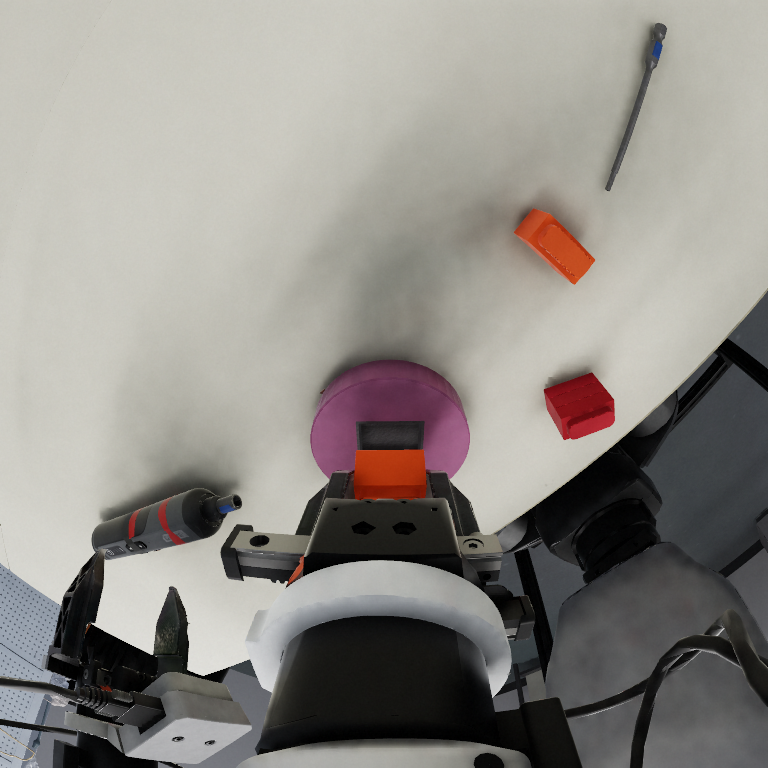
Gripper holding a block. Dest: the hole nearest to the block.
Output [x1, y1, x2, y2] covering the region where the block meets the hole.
[300, 380, 450, 530]
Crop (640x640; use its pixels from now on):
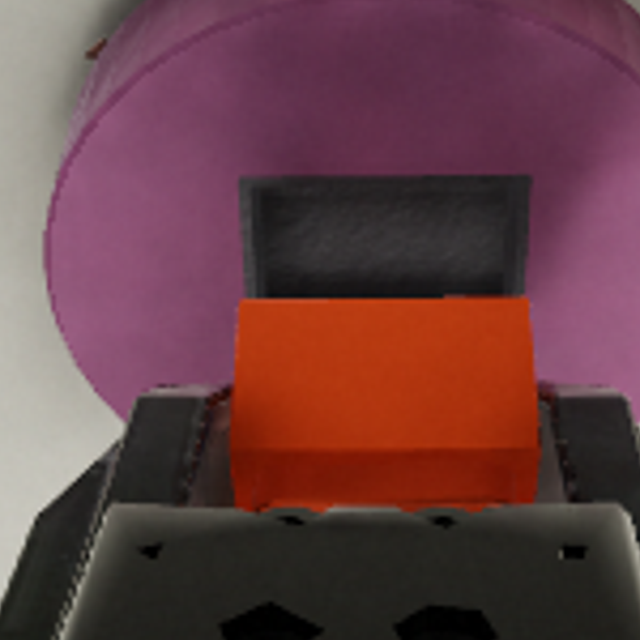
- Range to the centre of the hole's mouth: 21.1 cm
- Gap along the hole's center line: 20.1 mm
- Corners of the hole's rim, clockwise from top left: (249, 186), (519, 183), (508, 380), (262, 382)
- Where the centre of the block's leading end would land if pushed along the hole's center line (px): (383, 273)
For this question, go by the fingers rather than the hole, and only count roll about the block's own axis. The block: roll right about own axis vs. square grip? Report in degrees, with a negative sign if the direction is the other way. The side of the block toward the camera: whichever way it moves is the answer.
1
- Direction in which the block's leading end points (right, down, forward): [0.01, -0.64, 0.77]
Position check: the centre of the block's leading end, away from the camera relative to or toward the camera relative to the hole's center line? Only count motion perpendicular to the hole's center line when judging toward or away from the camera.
Toward
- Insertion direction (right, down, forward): [0.00, -0.52, 0.86]
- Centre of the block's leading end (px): (384, 385)
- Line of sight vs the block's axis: 53 degrees
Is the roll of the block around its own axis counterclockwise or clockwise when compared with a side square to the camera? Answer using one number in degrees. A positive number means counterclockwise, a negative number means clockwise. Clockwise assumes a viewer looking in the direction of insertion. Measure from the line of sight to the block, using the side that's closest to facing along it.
0
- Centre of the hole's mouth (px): (385, 288)
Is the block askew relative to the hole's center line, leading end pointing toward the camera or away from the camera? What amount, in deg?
Toward, 9 degrees
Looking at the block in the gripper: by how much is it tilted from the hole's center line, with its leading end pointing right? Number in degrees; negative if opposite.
0
